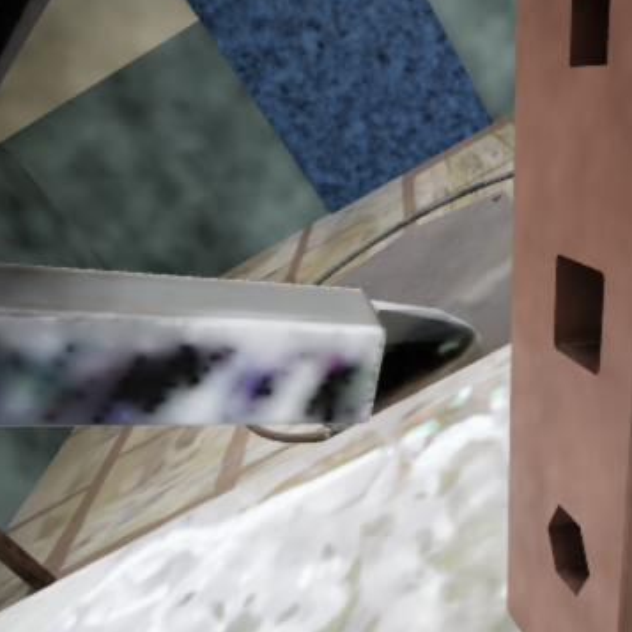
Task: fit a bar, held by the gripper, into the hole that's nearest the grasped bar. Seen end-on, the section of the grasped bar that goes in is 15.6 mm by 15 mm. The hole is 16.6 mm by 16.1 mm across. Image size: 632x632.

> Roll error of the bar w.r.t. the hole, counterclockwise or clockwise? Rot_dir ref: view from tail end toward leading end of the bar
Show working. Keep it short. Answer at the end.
Across its leading end, its midline runs from (360, 400) to (376, 307)
Matched to the hole, that would run from (362, 404) to (374, 304)
So it's rolled about 10° clockwise
=> Clockwise
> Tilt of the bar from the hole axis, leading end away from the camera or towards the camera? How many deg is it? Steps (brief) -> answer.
If it were straight, the bar would be seen about 78° from end-on
It's seen about 75° from end-on
Its tail end leans 78 - 75 = 3° towards the camera, so its leading end points away from the camera
=> 3° away
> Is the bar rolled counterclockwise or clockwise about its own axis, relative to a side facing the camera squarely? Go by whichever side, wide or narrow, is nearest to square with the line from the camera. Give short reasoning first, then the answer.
Across its leading end, its midline runs from (360, 400) to (376, 307)
Square to the camera, that would run from (366, 407) to (370, 302)
So it's rolled about 27° clockwise
=> Clockwise
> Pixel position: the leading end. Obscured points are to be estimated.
(368, 355)
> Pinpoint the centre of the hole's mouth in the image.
(577, 313)
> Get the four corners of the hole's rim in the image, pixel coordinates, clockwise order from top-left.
(556, 253), (605, 273), (599, 377), (553, 347)
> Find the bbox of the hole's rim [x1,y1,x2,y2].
[553, 253, 605, 377]
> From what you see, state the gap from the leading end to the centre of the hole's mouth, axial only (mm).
34.2
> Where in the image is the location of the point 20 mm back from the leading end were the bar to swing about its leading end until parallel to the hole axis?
(223, 371)
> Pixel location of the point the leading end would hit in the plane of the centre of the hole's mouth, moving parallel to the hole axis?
(576, 331)
